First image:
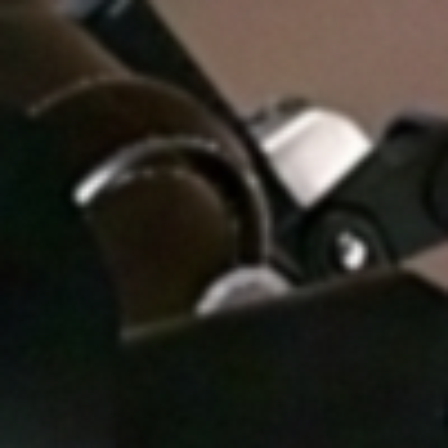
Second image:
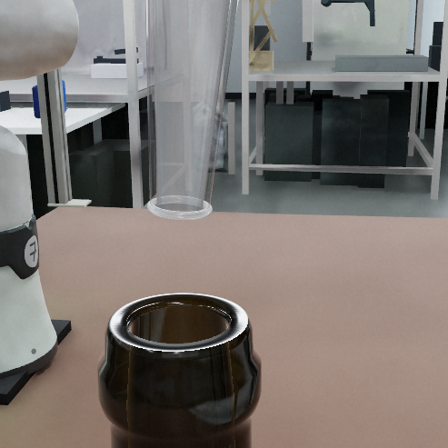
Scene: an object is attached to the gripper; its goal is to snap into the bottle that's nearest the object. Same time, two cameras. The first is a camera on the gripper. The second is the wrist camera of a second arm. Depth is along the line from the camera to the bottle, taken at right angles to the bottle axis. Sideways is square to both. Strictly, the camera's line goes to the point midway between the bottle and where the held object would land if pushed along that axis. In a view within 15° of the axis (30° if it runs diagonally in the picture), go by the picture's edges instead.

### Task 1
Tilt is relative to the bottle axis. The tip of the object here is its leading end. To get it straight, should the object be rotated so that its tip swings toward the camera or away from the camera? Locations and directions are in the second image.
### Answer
Toward the camera
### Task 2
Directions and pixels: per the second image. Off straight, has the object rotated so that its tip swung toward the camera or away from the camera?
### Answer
Away from the camera
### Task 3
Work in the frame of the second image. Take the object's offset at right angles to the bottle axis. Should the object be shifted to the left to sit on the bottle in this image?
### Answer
Yes
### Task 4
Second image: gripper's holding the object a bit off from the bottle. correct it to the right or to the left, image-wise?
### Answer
to the left
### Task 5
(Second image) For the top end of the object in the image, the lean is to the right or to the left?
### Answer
right
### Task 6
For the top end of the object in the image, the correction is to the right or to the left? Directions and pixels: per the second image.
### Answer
left
